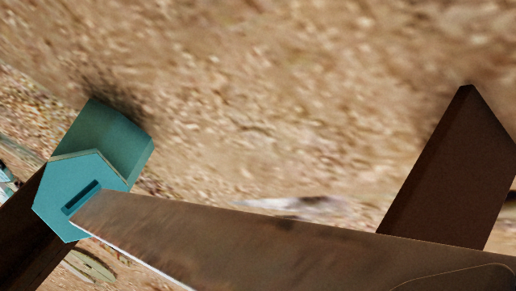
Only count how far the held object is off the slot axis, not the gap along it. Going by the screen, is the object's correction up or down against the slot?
The correction is down on the screen.
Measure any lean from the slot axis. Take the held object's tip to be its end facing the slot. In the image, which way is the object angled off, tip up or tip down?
Tip down
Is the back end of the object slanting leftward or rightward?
It slants rightward.
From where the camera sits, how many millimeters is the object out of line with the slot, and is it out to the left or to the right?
3 mm, to the right
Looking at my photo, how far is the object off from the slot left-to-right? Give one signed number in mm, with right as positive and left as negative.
+3 mm
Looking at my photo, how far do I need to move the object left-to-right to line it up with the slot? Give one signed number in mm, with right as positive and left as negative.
-3 mm
